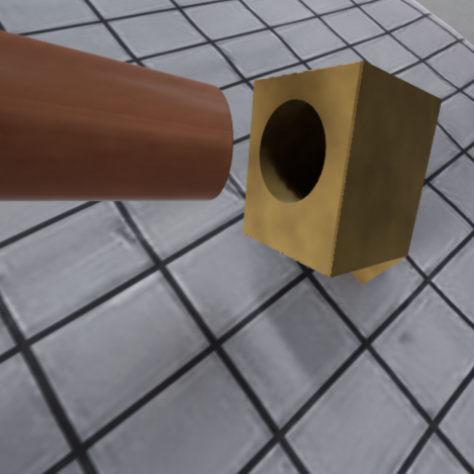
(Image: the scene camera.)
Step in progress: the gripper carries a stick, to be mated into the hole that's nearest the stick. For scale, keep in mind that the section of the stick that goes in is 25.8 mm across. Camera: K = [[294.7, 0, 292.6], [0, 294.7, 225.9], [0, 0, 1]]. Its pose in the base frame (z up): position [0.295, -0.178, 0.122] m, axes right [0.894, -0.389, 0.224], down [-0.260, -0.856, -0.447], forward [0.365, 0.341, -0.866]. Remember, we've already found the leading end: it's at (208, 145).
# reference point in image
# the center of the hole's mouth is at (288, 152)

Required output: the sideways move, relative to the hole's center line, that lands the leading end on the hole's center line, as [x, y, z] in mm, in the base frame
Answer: [0.5, -0.9, 1.2]

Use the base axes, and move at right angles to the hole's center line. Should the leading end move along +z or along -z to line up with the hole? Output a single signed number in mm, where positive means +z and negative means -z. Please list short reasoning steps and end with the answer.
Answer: Move down in the image ≈ -0.3 mm, along [-0.26, -0.70, -0.66]
Move farther from the camera ≈ -1.5 mm, along [-0.26, 0.71, -0.65]
z: -0.3 × -0.66 + -1.5 × -0.65 = 1.2 mm
Answer: 1.2

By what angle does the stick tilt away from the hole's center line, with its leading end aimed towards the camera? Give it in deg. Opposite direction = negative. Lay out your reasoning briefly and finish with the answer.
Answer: Leading end at (208, 145)
20 mm back along its center line: (108, 133)
If it were straight, that would be at (109, 133)
The difference has a component of 1.1 px farther from the camera
At about 1.11 px/mm, that's 1.1 / 1.11 = 1.0 mm
Its rear end leans asin(1.0 / 20) = 3° that way, so its leading end points closer to the camera
Answer: 3

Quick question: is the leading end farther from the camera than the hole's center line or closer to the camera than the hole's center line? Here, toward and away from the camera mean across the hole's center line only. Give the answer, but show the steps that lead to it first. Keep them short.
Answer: Leading end at (208, 145), hole at (288, 152)
Gap along the axis ≈ 23.1 mm
Pushed straight in, it lands at (285, 153)
Its miss has a component of 3.4 px farther from the camera
Scale that way ≈ 2.28 px/mm
Offset = 3.4 / 2.28 = 1.5 mm
Answer: farther

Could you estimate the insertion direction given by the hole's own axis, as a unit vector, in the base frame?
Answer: [0.93, 0.00, -0.37]
